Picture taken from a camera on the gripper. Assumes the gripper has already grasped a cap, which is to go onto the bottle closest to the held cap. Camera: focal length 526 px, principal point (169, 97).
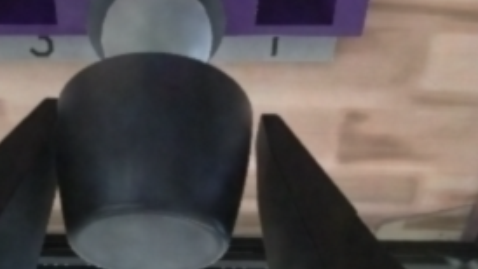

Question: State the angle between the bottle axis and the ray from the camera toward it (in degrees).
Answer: 27°

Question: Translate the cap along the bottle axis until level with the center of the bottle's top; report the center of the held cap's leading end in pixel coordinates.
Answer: (156, 63)

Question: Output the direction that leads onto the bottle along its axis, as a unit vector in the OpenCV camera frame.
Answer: [0.00, -0.51, 0.86]

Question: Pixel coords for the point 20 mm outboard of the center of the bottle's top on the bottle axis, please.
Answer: (154, 99)

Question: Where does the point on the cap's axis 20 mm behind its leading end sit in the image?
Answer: (150, 196)

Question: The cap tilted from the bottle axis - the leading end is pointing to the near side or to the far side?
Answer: near side

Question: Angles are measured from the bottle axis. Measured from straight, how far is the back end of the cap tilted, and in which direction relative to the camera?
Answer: 19°, away from the camera

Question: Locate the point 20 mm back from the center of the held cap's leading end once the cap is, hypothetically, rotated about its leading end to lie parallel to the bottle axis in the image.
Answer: (152, 174)

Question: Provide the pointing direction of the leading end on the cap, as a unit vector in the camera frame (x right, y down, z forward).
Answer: [0.03, -0.76, 0.65]

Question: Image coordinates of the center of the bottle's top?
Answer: (156, 63)
